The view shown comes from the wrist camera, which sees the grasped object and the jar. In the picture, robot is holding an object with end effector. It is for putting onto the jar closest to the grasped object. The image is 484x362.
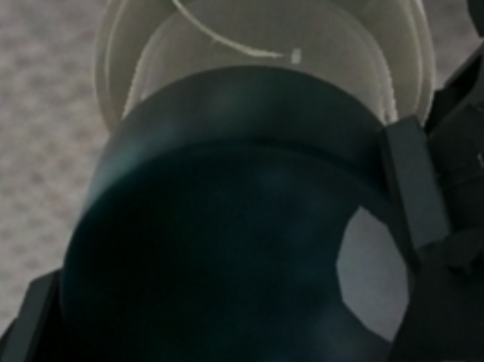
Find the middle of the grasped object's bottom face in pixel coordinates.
(252, 210)
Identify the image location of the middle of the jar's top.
(259, 176)
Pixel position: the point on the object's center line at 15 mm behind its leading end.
(250, 258)
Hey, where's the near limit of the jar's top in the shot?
(267, 49)
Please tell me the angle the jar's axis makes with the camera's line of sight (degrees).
37.2
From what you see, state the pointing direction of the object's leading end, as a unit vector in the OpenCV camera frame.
[-0.04, -0.40, 0.92]
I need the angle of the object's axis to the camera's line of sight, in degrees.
32.5
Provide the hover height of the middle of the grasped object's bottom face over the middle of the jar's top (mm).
6
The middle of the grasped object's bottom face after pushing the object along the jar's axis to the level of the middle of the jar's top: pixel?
(253, 190)
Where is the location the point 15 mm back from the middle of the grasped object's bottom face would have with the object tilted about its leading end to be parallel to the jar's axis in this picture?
(248, 266)
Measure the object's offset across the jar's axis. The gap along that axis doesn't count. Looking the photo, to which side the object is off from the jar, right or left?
Left
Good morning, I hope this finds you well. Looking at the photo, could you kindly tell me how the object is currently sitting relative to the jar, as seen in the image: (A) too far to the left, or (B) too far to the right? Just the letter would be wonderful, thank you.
A
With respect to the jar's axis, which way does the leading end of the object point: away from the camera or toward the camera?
away
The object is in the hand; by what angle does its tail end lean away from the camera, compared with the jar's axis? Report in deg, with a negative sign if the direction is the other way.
-6.8
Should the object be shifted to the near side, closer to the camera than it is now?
Yes
